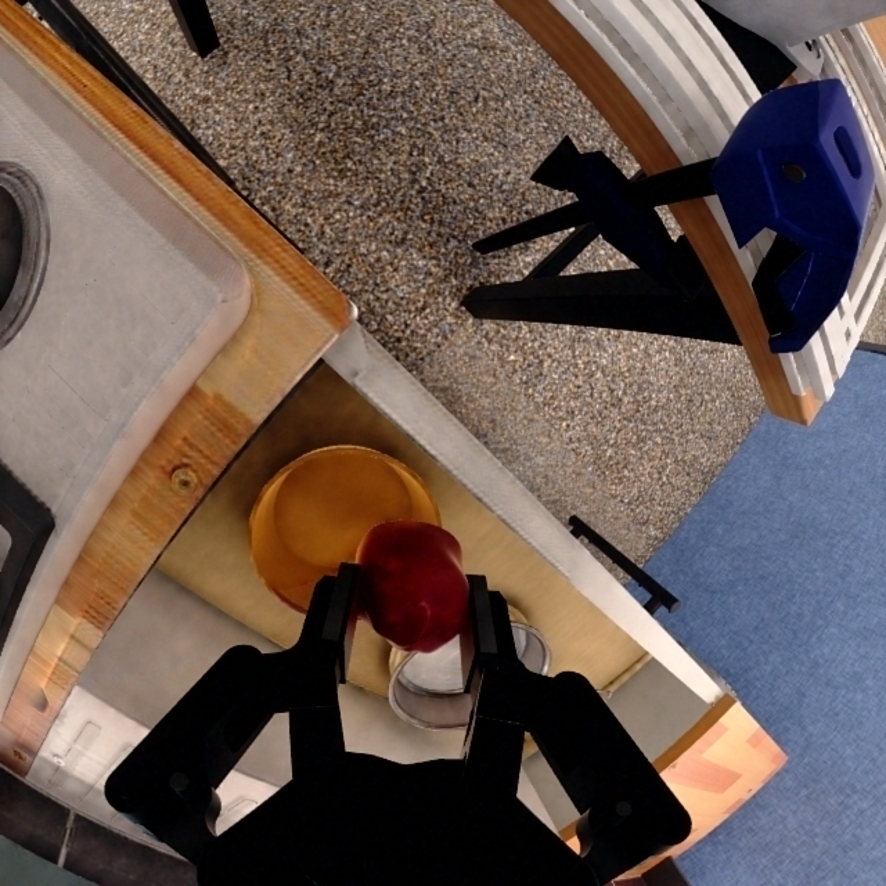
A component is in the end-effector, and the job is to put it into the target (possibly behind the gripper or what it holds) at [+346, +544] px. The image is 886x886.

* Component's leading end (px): (407, 563)
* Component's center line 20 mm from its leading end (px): (414, 595)
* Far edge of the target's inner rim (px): (367, 616)
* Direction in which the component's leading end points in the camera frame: [-0.17, -0.33, 0.93]
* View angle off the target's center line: 29 degrees
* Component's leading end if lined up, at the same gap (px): (349, 566)
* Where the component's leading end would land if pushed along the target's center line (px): (399, 541)
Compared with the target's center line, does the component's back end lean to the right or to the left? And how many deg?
Left, 5 degrees
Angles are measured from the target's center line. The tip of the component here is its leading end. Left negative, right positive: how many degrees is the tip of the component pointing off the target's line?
5°
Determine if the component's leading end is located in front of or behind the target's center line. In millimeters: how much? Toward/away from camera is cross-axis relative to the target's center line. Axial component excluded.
Behind, 4.9 mm
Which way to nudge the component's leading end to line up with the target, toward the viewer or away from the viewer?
Toward
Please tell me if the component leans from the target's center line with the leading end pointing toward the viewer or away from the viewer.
Toward
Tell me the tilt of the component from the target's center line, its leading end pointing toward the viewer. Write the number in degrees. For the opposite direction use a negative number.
2
